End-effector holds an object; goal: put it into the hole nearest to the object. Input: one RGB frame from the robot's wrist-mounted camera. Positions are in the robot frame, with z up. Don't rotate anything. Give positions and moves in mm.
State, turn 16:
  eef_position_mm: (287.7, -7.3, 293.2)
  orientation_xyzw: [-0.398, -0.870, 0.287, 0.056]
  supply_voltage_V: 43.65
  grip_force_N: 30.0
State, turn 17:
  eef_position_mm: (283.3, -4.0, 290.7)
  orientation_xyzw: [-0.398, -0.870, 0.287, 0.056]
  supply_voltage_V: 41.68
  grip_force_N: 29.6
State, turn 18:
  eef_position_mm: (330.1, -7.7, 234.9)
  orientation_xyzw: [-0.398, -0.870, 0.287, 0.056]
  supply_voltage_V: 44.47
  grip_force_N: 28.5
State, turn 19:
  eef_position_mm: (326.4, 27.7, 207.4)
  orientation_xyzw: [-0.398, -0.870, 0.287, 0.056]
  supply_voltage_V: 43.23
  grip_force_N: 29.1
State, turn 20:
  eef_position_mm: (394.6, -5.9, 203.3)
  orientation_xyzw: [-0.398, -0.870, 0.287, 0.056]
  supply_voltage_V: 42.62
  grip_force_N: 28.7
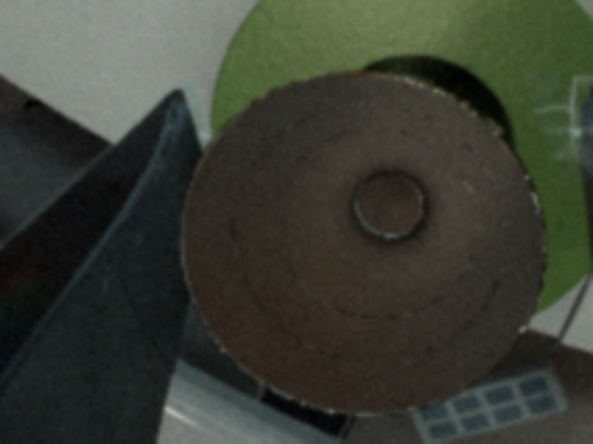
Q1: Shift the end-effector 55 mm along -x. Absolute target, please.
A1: (339.6, -5.9, 203.3)
